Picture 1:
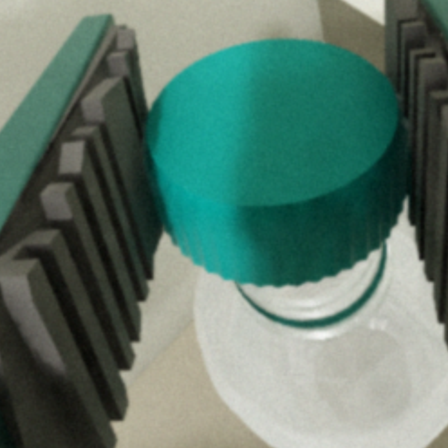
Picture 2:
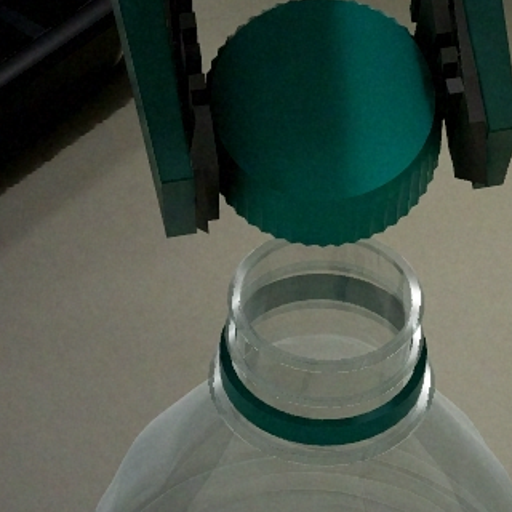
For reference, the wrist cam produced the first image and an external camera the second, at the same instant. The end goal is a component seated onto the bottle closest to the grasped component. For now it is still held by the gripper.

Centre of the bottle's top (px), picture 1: [295, 224]
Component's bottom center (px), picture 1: [277, 178]
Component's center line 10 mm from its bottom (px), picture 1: [269, 121]
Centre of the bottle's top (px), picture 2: [326, 294]
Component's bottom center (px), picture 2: [322, 137]
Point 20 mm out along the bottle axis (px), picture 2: [332, 193]
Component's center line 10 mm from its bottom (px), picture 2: [322, 104]
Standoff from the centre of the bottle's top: 28 mm
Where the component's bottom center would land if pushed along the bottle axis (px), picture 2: [314, 281]
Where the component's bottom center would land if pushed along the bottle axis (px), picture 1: [304, 239]
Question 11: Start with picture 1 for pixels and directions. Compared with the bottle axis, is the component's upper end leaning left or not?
No
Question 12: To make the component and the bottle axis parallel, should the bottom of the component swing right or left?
Right
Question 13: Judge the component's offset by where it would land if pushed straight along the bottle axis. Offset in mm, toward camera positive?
3 mm
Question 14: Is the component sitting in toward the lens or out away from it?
in
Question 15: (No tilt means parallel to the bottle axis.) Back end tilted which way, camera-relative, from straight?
Away from the camera.
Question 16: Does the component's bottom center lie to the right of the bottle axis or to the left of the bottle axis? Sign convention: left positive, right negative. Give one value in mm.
0
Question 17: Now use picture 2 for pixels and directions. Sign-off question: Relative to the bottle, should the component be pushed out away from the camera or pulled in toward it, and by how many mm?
In toward the camera, 2 mm
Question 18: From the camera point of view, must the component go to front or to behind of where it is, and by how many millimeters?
To front, 2 mm
